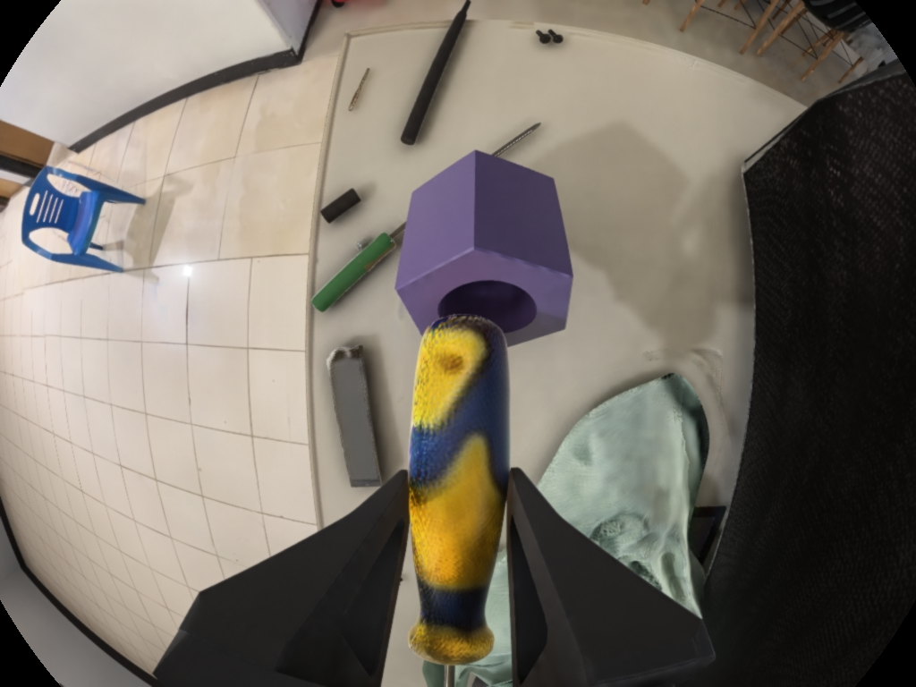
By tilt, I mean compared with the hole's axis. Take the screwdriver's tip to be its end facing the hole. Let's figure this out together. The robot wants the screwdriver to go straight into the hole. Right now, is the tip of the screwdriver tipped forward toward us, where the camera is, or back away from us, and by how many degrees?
Forward toward us, 7 degrees.
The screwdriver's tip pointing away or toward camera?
toward
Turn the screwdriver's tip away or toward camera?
away
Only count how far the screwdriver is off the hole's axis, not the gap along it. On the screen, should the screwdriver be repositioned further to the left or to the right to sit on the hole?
It should be repositioned further to the right.
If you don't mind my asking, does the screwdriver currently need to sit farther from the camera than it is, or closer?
closer
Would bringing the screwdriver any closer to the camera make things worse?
No
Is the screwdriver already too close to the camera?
No
